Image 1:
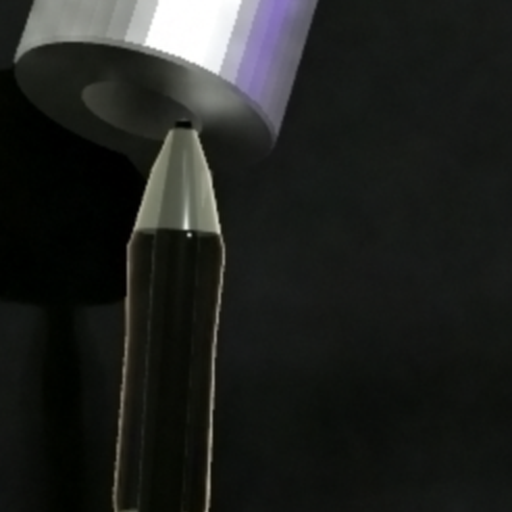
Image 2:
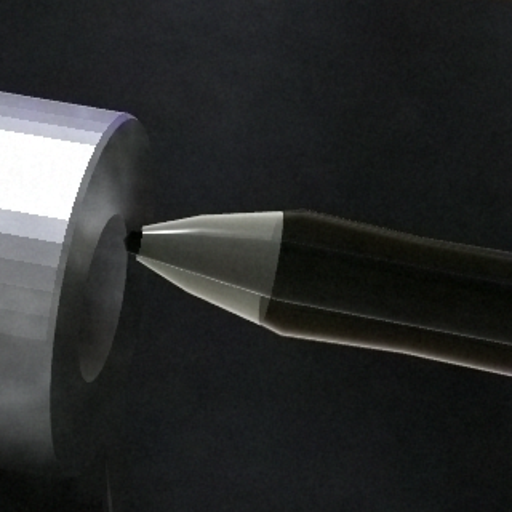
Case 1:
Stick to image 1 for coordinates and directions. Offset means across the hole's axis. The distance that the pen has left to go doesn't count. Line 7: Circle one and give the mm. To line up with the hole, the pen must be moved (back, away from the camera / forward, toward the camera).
Back, away from the camera, 3 mm
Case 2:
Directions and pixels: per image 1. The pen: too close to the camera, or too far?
Too close
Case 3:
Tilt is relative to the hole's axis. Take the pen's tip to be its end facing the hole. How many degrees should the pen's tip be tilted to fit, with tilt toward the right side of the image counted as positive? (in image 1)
14°
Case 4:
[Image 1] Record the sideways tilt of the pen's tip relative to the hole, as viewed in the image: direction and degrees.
Left, 14°
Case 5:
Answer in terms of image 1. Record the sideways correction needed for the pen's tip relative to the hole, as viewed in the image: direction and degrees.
Right, 14°
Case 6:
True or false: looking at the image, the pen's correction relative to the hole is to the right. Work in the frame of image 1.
False
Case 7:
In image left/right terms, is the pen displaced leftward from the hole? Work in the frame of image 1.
No
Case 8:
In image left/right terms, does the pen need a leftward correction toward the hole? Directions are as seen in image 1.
Yes
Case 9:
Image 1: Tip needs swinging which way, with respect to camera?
Away from the camera.
